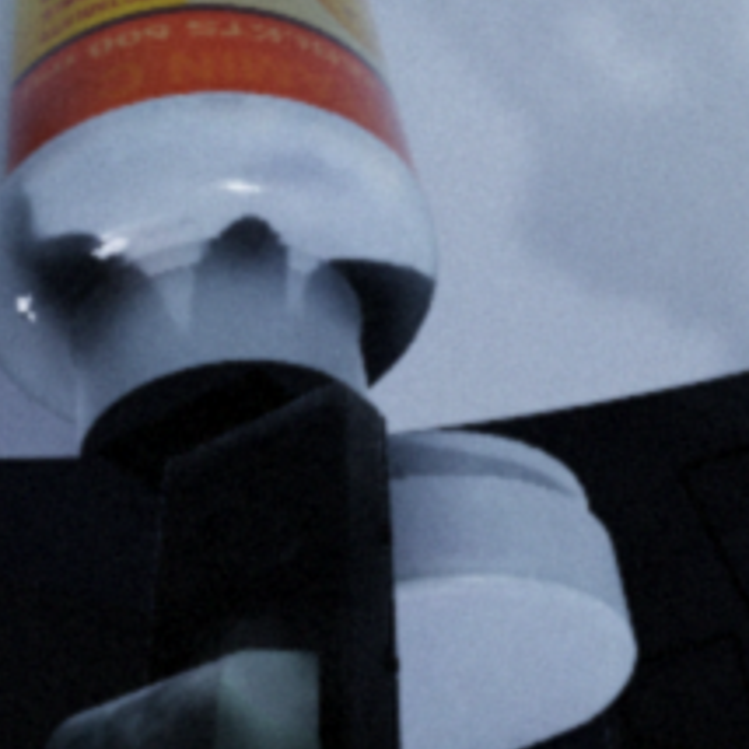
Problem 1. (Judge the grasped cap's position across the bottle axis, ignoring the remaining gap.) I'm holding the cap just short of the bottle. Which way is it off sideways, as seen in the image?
Right.
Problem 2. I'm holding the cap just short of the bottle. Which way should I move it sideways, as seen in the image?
Left.
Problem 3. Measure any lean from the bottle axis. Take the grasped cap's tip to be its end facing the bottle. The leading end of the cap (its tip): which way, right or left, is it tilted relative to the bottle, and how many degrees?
Right, 5°
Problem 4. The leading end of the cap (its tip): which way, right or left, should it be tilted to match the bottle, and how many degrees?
Left, 5°
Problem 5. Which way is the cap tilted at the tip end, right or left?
Right
